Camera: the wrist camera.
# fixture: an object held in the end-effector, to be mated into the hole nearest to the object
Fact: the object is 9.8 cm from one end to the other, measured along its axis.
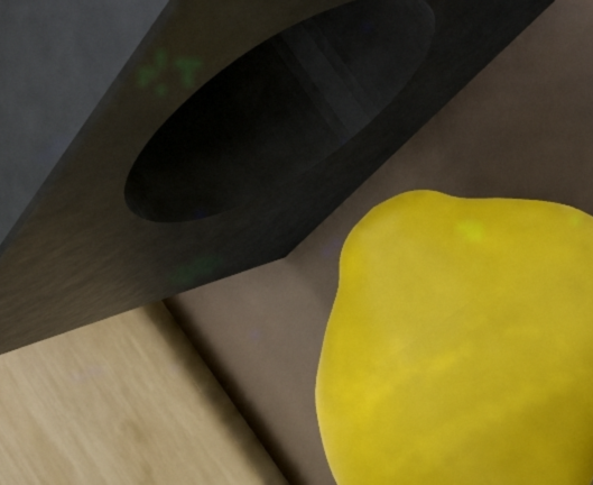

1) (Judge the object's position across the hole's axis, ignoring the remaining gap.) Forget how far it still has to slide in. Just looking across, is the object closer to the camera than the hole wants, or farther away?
closer

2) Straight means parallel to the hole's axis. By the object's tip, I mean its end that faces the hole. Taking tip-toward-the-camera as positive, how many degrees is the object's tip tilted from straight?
13.7 degrees

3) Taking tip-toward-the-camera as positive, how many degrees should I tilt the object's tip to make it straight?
-13.7 degrees

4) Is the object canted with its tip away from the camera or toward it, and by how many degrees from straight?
Tip toward the camera, 13.7°
